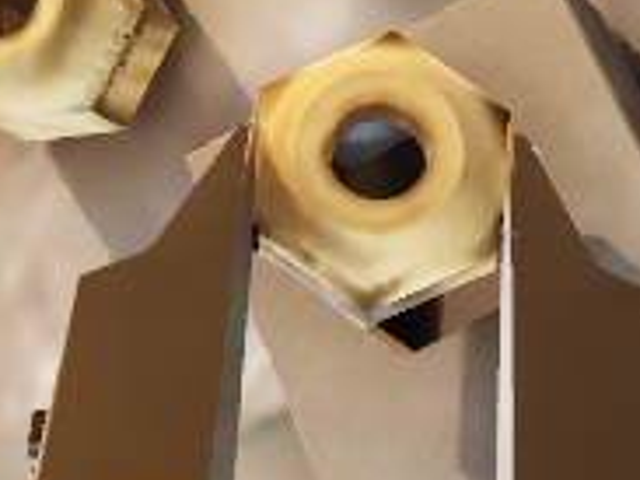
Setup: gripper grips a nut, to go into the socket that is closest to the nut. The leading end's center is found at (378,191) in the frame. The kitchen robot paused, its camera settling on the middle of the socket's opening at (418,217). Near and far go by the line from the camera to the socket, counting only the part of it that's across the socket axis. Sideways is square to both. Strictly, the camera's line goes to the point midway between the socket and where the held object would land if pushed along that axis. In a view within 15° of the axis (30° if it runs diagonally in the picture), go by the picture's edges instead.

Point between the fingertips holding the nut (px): (378,134)
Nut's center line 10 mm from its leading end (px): (378,170)
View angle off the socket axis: 23.1 deg
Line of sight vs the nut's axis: 11.7 deg
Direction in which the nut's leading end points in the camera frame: [-0.03, 0.21, 0.98]
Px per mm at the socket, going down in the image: 9.6
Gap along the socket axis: 11.1 mm
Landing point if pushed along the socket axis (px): (416,214)

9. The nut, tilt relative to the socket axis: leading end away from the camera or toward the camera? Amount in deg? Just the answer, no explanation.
Away, 18.4 deg

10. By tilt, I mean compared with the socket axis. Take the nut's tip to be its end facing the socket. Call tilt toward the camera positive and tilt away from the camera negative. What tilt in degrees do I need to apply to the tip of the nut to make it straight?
+18.4°

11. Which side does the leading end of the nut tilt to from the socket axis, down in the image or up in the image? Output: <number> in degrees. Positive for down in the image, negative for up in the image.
10.0

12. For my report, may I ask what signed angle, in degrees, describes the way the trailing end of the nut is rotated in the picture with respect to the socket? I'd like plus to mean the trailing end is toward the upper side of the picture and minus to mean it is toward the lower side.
+10.0°
